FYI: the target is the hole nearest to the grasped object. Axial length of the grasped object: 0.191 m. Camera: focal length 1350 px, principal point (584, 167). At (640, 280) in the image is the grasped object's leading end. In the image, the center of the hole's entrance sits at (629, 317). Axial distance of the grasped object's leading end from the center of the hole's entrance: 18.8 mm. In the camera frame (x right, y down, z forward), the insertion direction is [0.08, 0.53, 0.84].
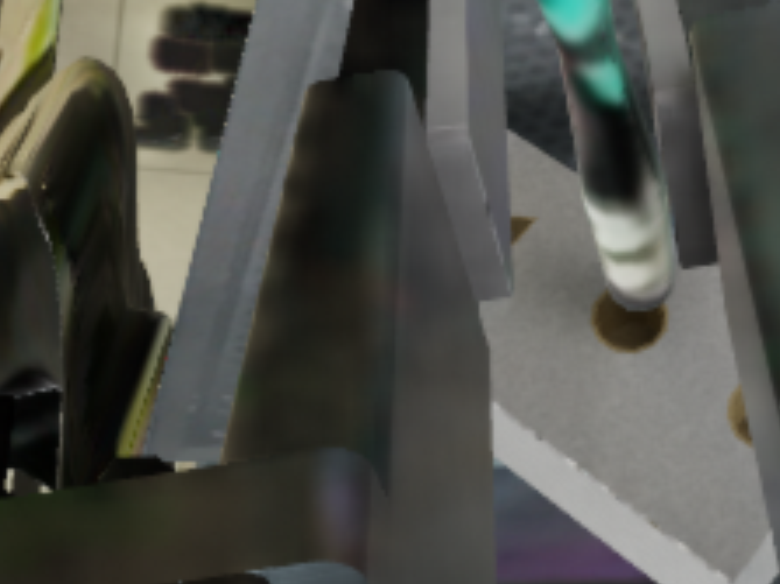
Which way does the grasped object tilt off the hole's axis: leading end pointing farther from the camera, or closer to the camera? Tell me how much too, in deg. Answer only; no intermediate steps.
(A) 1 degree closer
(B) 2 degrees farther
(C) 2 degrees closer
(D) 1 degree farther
B
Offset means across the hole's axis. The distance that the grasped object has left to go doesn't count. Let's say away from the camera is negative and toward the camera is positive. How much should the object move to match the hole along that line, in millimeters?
-3 mm
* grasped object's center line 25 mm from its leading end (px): (629, 205)
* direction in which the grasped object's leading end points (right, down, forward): [0.10, 0.50, 0.86]
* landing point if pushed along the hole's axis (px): (646, 330)
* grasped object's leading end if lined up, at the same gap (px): (623, 266)
